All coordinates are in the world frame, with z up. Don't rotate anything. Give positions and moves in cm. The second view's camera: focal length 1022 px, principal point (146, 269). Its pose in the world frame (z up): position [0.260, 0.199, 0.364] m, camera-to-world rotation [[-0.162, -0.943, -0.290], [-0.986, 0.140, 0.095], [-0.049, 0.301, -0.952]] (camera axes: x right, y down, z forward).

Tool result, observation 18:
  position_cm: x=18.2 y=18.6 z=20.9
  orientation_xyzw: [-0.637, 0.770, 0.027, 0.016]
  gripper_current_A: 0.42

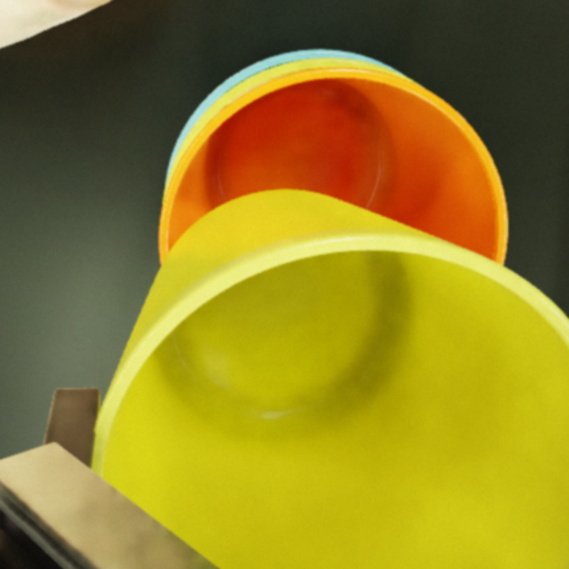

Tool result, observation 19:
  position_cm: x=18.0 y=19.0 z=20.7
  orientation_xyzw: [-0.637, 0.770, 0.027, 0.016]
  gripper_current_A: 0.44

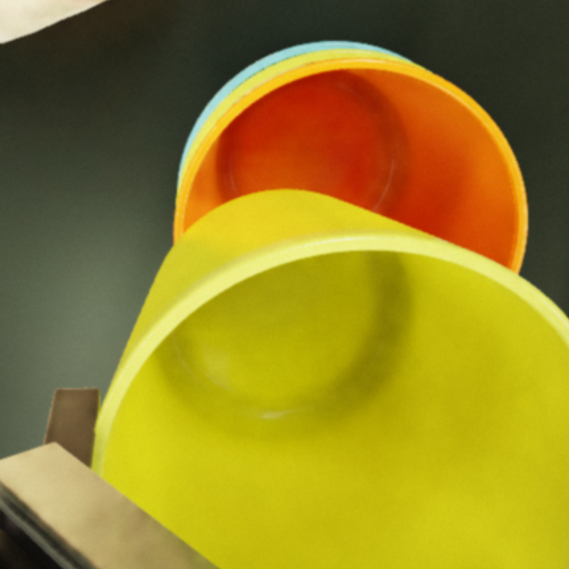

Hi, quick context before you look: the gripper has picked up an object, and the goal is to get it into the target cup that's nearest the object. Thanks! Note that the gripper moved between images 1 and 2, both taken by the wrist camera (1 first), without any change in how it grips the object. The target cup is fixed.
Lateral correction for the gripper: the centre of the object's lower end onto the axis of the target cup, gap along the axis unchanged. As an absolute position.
x=19.4 y=17.2 z=20.7

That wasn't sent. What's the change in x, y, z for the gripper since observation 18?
x=-0.2 y=0.4 z=-0.2

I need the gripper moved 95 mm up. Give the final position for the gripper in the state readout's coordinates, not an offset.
x=18.0 y=19.0 z=30.2
